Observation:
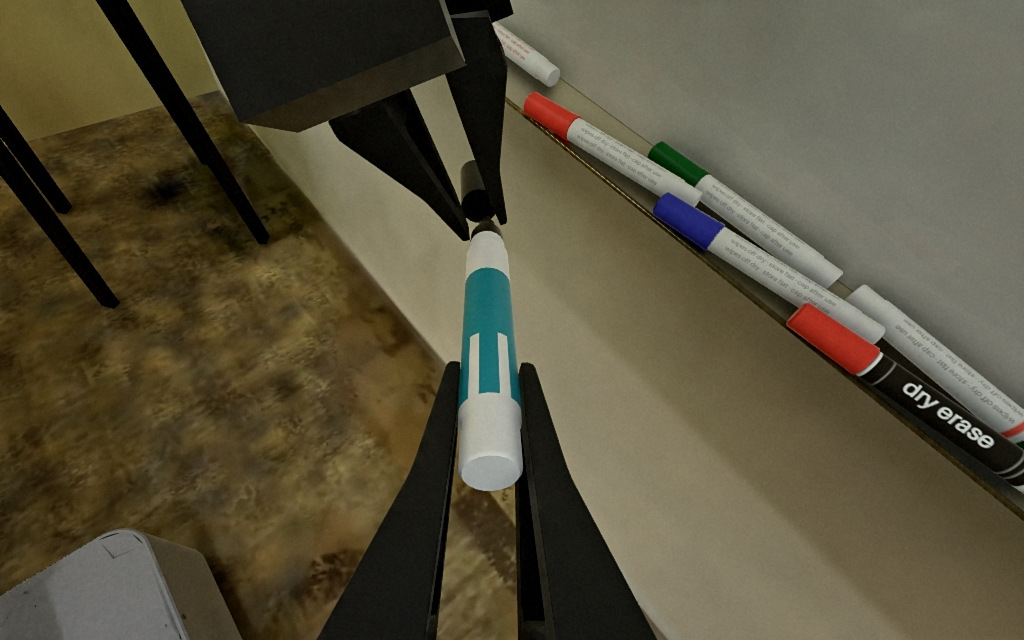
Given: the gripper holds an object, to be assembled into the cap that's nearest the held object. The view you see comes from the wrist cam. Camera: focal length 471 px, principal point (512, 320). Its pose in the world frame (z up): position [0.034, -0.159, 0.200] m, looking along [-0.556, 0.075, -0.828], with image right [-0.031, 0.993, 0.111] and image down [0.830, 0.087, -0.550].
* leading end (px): (486, 217)
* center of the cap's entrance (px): (479, 206)
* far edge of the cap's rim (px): (481, 219)
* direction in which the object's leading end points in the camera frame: [-0.05, -0.60, 0.80]
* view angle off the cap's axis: 27°
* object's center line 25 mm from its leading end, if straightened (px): (491, 247)
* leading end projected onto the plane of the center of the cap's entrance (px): (482, 195)
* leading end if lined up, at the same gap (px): (483, 229)

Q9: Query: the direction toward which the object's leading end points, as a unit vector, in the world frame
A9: [-0.94, -0.04, -0.34]

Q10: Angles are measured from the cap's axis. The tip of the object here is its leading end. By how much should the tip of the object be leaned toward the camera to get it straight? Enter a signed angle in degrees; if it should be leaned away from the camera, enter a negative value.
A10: 4°

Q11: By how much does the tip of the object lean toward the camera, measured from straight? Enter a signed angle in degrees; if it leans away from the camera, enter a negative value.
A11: -4°

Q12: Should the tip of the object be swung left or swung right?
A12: It should be swung left.

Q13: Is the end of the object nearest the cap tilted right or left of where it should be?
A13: right

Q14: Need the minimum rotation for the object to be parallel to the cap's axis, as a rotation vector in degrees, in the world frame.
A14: [-2, 3, 4]

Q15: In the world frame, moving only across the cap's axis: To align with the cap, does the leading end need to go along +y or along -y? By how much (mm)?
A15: 1 mm -y

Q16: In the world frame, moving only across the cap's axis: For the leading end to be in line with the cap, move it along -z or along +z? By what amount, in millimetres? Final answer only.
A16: 5 mm -z

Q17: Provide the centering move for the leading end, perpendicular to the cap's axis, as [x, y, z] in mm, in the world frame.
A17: [1.8, -1.2, -5.4]

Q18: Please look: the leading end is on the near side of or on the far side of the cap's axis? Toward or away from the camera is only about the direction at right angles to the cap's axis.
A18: near side

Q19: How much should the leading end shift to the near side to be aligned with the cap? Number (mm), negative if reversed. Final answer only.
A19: -5
